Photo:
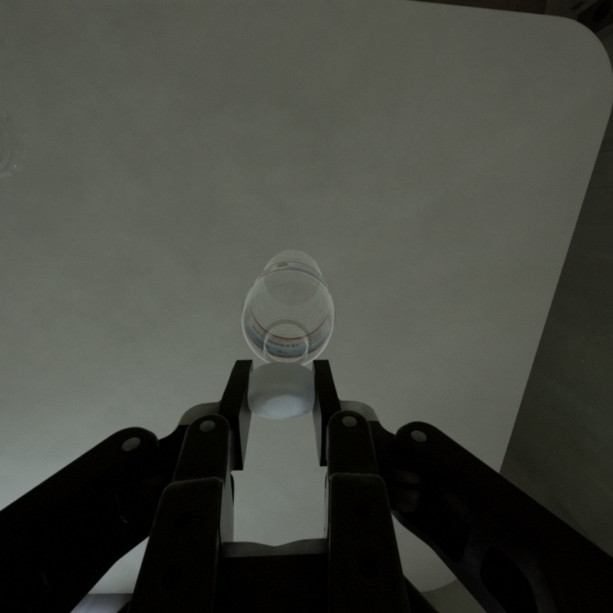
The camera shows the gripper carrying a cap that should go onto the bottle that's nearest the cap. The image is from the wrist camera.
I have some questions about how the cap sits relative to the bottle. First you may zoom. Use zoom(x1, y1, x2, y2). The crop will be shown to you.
zoom(230, 330, 360, 460)
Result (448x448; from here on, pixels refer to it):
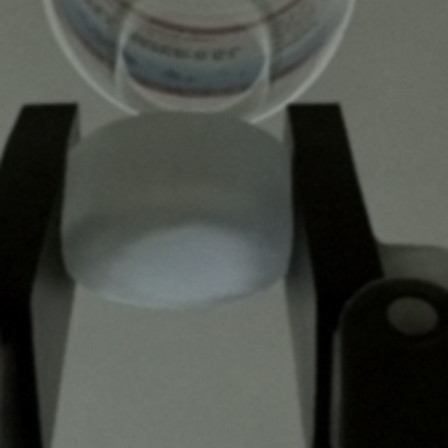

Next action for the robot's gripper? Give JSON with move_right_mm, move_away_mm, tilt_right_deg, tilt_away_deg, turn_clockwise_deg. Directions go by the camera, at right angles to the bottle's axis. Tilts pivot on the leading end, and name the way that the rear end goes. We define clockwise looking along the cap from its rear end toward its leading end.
{"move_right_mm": 0.6, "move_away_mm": -0.2, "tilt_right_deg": -2, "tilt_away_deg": -29, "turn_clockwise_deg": 0}
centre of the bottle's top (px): (192, 79)
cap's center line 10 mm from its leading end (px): (178, 250)
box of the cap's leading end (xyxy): [62, 108, 297, 227]
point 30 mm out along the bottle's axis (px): (184, 194)
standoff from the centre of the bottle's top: 0.0250 m
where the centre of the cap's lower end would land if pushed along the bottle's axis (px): (188, 80)
